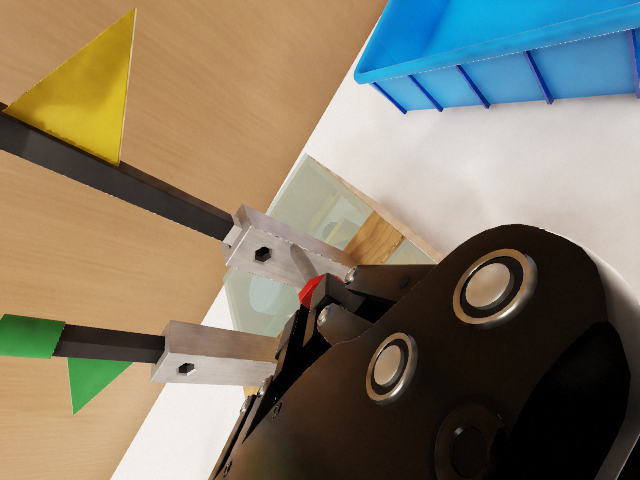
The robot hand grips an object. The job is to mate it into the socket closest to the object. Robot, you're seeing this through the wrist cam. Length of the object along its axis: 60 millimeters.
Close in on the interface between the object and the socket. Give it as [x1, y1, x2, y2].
[230, 210, 340, 320]
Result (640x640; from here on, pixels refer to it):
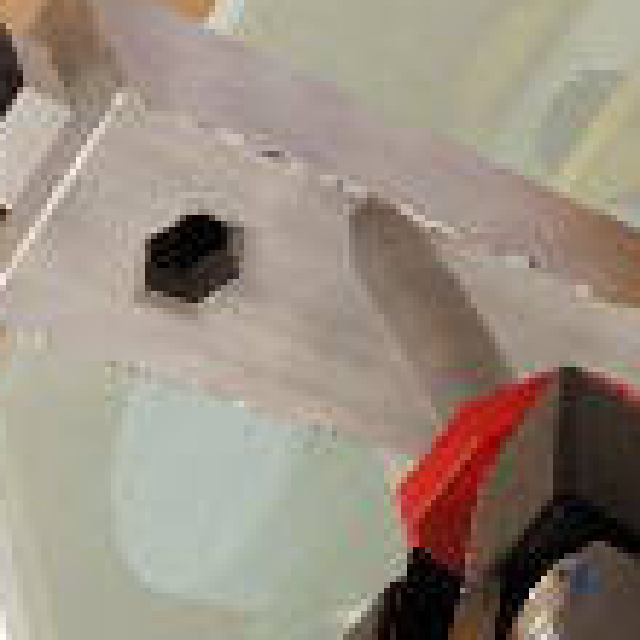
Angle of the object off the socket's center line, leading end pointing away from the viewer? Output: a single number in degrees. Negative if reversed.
-3.5
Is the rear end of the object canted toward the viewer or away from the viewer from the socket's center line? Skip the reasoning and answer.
away
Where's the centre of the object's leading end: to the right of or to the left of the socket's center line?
right
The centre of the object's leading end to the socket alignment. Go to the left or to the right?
left
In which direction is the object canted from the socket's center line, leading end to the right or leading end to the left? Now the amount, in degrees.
0.7 degrees left
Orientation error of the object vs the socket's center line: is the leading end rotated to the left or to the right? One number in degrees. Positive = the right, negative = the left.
-0.7
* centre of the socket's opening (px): (197, 264)
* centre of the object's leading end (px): (369, 215)
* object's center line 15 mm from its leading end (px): (448, 347)
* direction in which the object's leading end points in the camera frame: [-0.41, -0.56, 0.72]
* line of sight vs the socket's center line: 37.5 degrees
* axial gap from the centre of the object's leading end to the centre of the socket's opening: 1.9 mm
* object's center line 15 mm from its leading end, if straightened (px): (442, 339)
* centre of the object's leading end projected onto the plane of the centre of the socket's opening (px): (361, 201)
